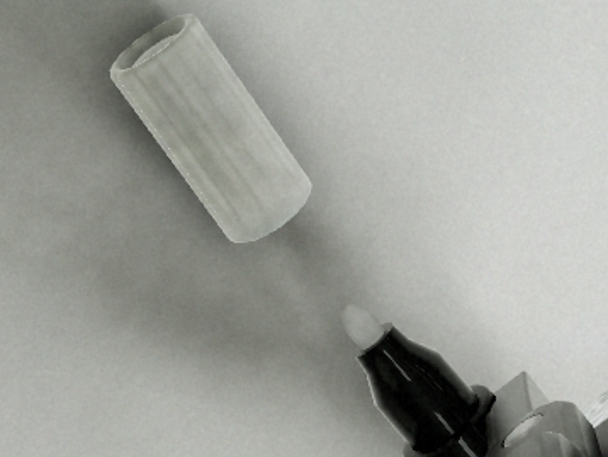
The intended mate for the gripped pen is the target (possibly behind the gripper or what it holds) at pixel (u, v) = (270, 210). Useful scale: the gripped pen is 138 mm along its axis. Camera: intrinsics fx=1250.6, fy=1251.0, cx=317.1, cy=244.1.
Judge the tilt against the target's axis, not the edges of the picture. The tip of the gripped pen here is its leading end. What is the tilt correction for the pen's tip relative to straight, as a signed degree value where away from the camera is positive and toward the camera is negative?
-15°

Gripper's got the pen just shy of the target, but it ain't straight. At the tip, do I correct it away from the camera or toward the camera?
Toward

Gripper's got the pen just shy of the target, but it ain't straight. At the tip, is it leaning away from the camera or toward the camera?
Away

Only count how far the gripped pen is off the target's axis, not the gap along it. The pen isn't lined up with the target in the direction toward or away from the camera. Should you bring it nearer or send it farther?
Farther

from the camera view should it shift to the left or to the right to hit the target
to the left

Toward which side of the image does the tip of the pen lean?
Left

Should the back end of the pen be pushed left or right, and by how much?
Left, 5°

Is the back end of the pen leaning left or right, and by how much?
Right, 5°
